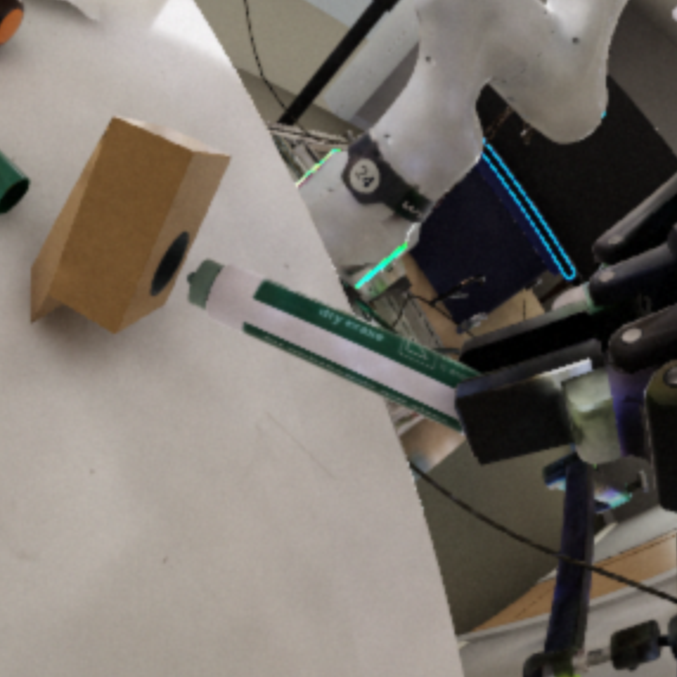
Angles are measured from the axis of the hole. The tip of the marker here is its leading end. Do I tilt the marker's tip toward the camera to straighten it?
Yes.

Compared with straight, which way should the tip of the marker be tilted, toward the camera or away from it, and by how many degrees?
Toward the camera, 8°

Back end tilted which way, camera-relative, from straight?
Toward the camera.

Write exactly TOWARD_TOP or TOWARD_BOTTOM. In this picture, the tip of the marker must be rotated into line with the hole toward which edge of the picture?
TOWARD_TOP

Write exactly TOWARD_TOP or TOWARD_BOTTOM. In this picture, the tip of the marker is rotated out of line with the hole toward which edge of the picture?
TOWARD_BOTTOM
